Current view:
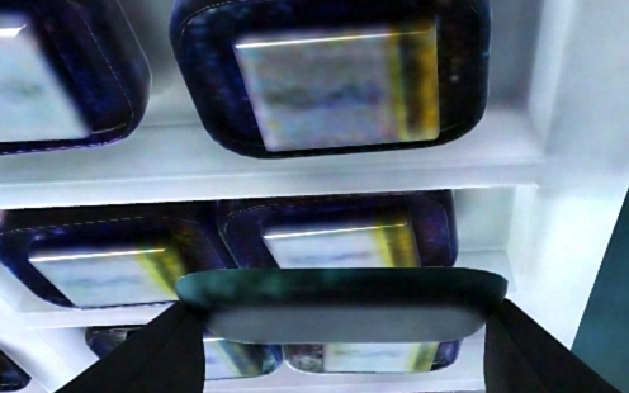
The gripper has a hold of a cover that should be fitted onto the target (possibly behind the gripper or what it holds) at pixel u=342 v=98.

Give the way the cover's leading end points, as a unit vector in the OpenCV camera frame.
[-0.01, -0.88, 0.48]
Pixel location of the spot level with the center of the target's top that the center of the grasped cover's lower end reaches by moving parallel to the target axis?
(342, 170)
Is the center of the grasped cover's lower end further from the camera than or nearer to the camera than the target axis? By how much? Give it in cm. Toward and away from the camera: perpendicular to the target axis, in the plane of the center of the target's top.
further, 1.92 cm
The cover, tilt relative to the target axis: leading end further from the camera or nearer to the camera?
nearer
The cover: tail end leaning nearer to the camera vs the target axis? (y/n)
no
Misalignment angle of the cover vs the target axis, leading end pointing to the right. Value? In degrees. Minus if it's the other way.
1
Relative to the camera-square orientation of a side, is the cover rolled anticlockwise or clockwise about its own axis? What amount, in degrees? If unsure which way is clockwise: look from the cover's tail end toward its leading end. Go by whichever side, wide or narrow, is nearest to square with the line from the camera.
anticlockwise, 1°
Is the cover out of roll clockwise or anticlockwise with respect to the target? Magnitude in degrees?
clockwise, 5°
